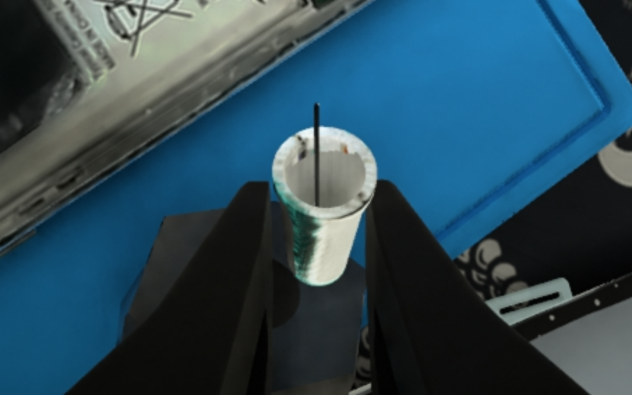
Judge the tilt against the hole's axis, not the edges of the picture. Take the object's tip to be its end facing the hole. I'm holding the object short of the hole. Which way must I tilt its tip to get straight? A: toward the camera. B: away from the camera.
A
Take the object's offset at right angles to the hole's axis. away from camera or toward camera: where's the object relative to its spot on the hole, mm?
away from camera, 2 mm
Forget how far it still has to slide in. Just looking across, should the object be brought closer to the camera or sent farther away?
closer
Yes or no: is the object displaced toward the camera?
No
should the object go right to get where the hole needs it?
no
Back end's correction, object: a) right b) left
a
